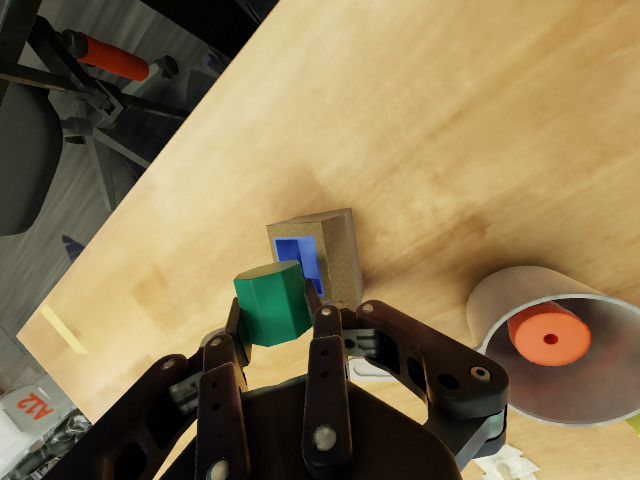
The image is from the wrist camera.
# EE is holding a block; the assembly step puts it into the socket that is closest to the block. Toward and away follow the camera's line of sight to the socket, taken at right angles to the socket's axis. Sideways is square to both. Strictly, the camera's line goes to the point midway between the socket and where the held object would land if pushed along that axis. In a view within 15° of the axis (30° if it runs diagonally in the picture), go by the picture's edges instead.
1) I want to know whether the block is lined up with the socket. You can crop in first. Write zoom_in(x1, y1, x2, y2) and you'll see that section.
zoom_in(200, 180, 390, 370)
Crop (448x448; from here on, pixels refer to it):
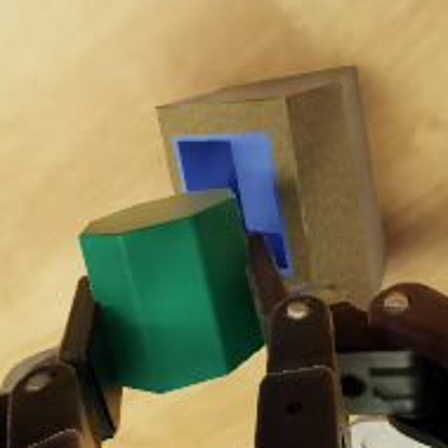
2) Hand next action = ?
Swing the block's tail end 6° away from the viewer, pivoting on its leading end. Turn it 5° clockwise, as seen from its tail end. Shift the block 13 mm toward the top of the picture and 8 mm away from the viewer. Then push it straight in.
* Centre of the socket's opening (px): (229, 201)
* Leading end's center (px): (225, 254)
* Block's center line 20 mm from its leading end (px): (173, 283)
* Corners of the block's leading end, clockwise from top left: (186, 191), (235, 186), (266, 320), (217, 316)
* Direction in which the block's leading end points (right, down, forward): [0.58, -0.21, 0.79]
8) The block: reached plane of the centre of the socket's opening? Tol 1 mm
No
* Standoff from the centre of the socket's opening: 16 mm
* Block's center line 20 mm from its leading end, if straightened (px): (168, 284)
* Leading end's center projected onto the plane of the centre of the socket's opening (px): (264, 233)
